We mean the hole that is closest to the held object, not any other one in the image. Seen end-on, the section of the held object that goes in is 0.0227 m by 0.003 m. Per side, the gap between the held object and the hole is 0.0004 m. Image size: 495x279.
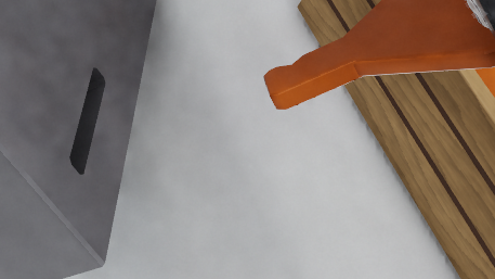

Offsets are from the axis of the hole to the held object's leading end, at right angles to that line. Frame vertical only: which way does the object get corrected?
Toward the top

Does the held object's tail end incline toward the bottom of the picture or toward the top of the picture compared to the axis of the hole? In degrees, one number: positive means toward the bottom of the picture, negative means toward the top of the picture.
-3

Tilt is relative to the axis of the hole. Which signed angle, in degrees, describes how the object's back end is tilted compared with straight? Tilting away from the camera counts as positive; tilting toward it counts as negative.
+15°

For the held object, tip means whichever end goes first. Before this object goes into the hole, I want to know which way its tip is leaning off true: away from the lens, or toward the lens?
Toward the lens

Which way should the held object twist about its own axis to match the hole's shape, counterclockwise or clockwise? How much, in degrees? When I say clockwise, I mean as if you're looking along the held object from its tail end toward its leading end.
7 deg counterclockwise

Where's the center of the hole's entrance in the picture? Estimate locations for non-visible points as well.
(88, 118)

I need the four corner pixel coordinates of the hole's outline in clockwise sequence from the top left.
(94, 64), (106, 80), (82, 177), (68, 161)

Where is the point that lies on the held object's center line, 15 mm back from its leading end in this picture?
(369, 49)

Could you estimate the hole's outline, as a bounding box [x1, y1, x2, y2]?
[68, 64, 106, 177]

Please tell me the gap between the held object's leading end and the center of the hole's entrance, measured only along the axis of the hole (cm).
2.91

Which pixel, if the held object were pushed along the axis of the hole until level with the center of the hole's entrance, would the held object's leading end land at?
(103, 154)

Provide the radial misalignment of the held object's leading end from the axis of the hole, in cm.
0.62
